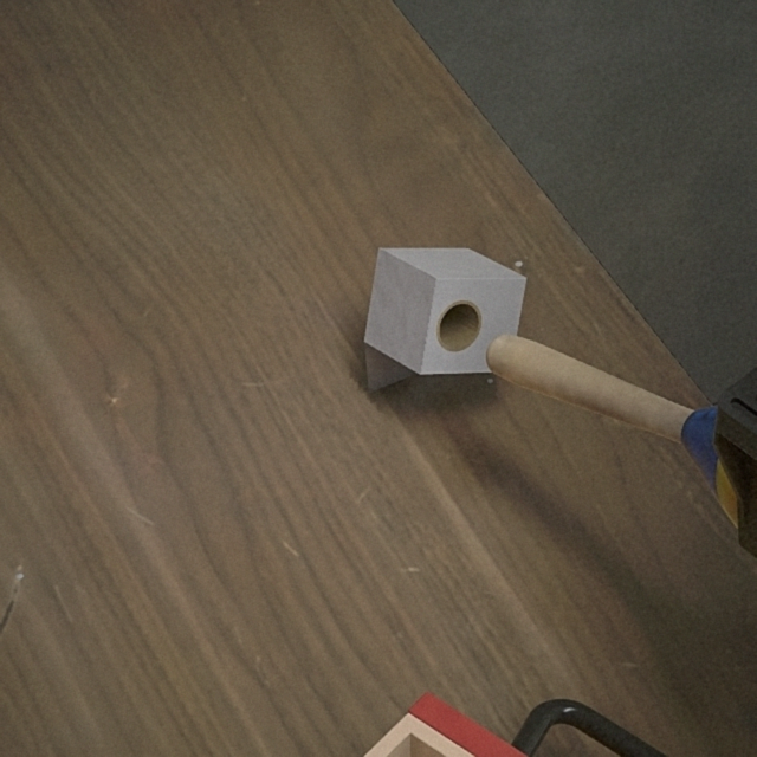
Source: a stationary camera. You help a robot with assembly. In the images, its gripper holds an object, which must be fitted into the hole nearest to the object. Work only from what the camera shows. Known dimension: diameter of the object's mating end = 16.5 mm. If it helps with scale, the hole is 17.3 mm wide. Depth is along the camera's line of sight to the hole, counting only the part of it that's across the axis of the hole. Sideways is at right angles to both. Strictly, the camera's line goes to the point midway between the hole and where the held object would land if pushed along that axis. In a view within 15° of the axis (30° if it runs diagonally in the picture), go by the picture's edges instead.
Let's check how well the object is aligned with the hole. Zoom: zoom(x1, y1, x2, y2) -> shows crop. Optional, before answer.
zoom(320, 230, 620, 530)
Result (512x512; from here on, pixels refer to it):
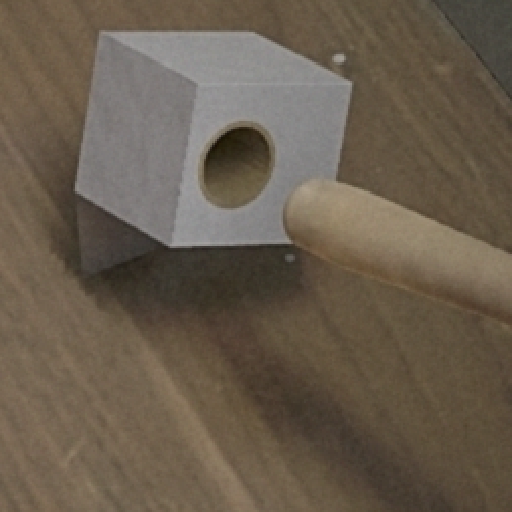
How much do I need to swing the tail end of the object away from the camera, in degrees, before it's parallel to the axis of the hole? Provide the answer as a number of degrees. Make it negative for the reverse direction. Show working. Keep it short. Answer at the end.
If it were straight, the object would be seen about 40° from end-on
It's seen about 45° from end-on
Its tail end leans 45 - 40 = 5° farther from the camera, so its leading end points closer to the camera
Answer: -5
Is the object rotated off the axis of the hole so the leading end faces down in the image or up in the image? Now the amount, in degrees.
5° down
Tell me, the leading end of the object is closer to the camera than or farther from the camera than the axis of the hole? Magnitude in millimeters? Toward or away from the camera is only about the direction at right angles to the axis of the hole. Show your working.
Leading end at (303, 209), hole at (237, 164)
Gap along the axis ≈ 32.4 mm
Pushed straight in, it lands at (218, 162)
Its miss has a component of 17.1 px closer to the camera
Scale that way ≈ 3.63 px/mm
Offset = 17.1 / 3.63 = 4.7 mm
Answer: 4.7 mm closer
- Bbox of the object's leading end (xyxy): [278, 177, 327, 240]
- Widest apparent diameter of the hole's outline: 80 px
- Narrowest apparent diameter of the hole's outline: 62 px
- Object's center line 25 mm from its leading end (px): (383, 240)
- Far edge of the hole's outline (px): (264, 179)
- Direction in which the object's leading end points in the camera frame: [-0.62, -0.27, 0.74]
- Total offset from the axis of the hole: 4.9 mm
